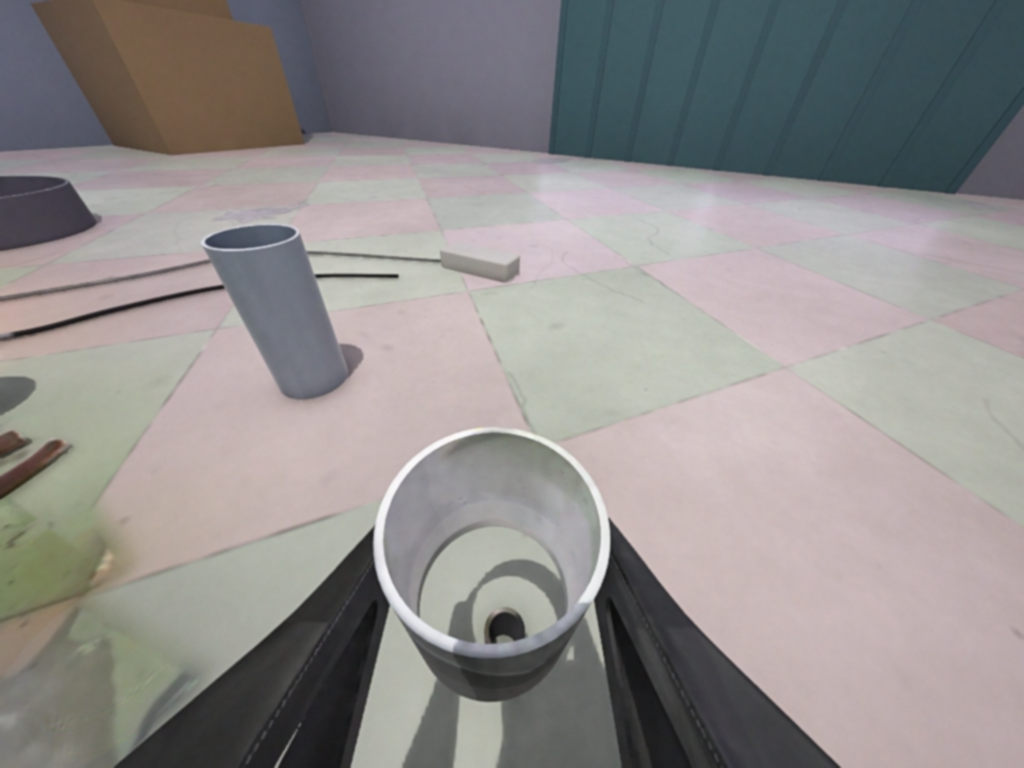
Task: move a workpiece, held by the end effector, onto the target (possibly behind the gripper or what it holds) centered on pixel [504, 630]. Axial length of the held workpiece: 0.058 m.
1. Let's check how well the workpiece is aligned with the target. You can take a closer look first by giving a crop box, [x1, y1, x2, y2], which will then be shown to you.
[410, 440, 730, 760]
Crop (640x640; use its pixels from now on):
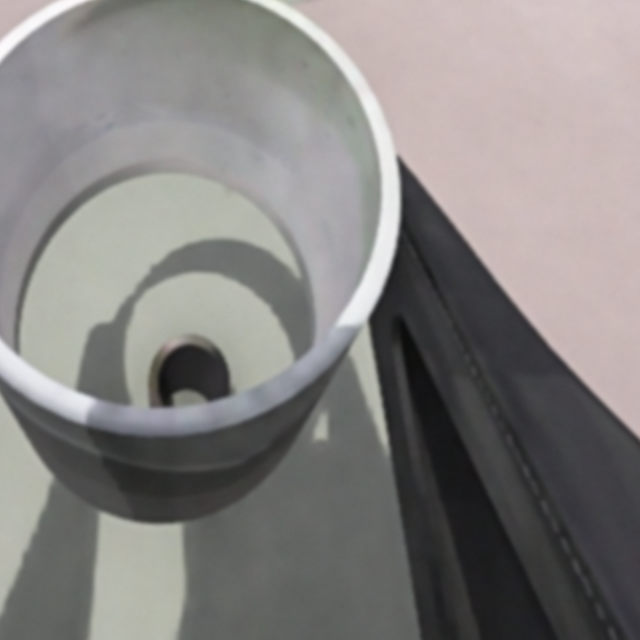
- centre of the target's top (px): (189, 380)
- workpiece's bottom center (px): (166, 313)
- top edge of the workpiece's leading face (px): (172, 164)
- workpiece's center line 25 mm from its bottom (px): (167, 257)
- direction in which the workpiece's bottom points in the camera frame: [-0.04, 0.75, 0.66]
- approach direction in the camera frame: [-0.03, 0.77, 0.64]

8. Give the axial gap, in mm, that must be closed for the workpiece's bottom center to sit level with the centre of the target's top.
Hard to tell when looking along the axis: probably 40 to 59 mm. A look from the side would settle it.
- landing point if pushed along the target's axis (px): (167, 389)
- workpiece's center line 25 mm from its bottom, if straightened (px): (166, 252)

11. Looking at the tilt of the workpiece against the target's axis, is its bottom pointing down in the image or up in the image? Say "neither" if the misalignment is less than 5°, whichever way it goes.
neither

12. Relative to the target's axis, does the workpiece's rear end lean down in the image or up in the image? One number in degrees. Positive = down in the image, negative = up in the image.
1

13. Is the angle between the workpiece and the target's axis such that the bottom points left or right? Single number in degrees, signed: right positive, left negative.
0

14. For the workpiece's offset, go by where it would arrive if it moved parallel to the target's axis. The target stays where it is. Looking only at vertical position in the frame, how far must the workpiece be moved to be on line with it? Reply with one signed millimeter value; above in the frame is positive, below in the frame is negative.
+1.7 mm

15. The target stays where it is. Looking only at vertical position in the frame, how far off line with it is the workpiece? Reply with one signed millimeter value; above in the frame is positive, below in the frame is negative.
-1.7 mm
